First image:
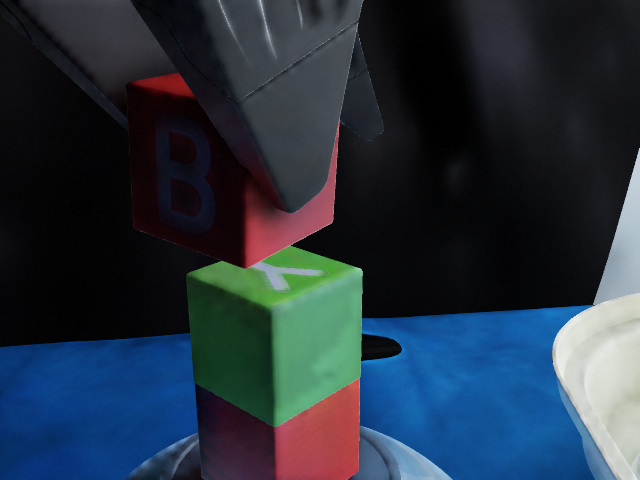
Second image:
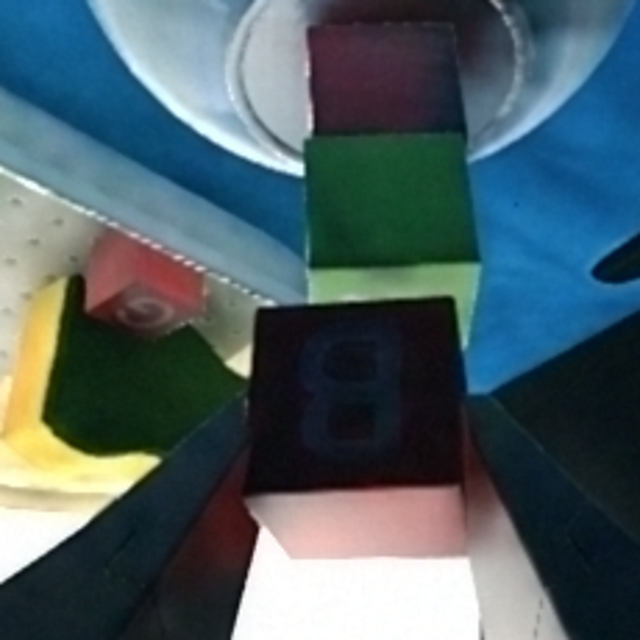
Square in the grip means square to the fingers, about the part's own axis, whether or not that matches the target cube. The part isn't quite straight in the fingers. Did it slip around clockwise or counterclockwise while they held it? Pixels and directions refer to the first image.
It slipped around counterclockwise, 8 degrees.

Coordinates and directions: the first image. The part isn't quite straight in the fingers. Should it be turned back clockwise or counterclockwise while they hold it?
It should be turned back clockwise, 8 degrees.

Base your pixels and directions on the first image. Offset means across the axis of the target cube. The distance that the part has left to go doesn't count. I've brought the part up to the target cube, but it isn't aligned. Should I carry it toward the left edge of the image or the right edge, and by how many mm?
The right edge, 8.1 mm

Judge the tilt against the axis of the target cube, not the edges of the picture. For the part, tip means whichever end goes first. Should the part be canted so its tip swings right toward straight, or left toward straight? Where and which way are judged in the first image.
Right

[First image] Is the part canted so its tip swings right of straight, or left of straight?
Left

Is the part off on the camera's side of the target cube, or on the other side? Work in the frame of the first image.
the camera's side

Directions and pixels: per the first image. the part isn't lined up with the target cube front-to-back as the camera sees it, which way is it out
forward, toward the camera

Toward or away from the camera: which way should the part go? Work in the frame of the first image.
Away from the camera

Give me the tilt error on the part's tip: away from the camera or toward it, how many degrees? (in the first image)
Away from the camera, 4°

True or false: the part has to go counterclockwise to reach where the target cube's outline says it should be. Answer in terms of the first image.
False.

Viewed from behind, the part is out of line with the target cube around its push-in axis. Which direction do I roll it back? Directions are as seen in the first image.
Clockwise

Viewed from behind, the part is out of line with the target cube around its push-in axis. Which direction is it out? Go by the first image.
Counterclockwise
